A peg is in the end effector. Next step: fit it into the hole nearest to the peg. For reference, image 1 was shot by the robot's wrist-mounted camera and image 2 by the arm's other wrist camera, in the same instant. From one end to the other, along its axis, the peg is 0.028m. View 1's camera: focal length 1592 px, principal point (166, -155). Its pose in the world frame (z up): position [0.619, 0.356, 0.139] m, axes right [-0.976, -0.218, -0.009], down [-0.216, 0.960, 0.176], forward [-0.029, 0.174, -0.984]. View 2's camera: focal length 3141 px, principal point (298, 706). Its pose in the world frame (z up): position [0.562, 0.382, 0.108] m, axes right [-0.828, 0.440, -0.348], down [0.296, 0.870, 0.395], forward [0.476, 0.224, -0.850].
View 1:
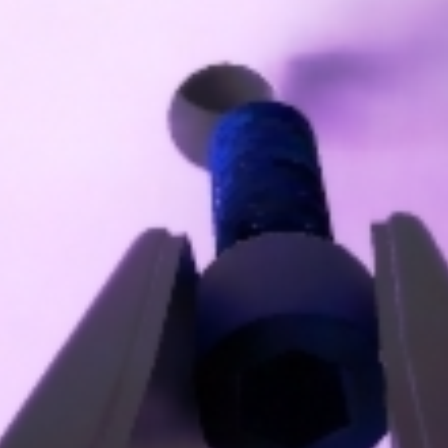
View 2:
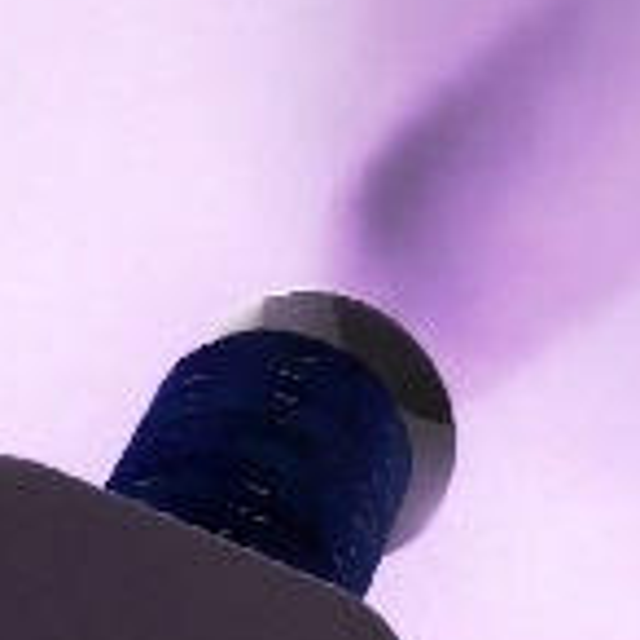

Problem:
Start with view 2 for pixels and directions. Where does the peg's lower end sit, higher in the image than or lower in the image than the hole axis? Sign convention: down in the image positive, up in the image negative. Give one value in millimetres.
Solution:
-2
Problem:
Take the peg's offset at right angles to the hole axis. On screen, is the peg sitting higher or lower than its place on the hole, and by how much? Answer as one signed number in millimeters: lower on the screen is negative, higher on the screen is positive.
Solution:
+2 mm
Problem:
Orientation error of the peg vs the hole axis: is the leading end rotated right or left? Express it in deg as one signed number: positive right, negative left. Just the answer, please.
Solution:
-8
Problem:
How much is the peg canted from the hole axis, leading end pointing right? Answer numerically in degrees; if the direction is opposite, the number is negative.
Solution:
-8
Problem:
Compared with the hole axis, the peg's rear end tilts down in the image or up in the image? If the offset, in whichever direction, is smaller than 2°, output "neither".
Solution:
down
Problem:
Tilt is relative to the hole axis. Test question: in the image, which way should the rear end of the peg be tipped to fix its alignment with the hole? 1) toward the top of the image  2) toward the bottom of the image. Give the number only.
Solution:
1
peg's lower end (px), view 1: (261, 143)
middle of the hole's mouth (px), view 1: (226, 118)
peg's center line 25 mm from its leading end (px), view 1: (290, 367)
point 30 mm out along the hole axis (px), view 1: (239, 292)
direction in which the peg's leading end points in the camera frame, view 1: [-0.01, -0.36, 0.93]
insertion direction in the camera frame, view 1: [0.01, -0.18, 0.98]
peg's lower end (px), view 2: (280, 446)
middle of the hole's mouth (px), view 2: (319, 430)
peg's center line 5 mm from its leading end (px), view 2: (242, 527)
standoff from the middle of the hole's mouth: 7 mm
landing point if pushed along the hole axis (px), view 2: (360, 372)
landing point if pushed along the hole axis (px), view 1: (257, 110)
